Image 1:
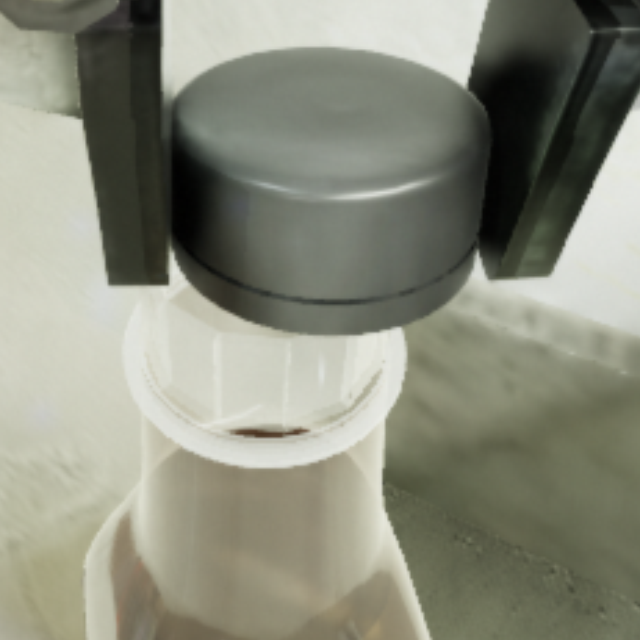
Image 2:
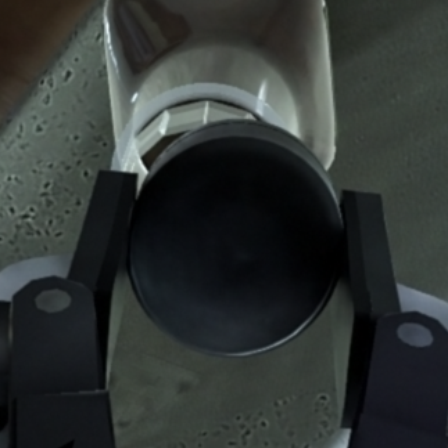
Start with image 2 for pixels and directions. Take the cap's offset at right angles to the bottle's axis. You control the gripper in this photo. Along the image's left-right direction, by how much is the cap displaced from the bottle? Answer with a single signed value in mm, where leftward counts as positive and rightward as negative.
-6.7 mm

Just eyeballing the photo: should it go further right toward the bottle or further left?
It should go further left.

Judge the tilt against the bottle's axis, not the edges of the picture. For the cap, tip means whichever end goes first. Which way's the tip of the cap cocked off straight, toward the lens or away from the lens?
Away

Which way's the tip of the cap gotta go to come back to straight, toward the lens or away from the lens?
Toward

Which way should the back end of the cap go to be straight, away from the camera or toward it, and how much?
Away from the camera, 5 degrees.

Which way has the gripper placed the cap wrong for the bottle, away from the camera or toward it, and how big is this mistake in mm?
Away from the camera, 1.2 mm.
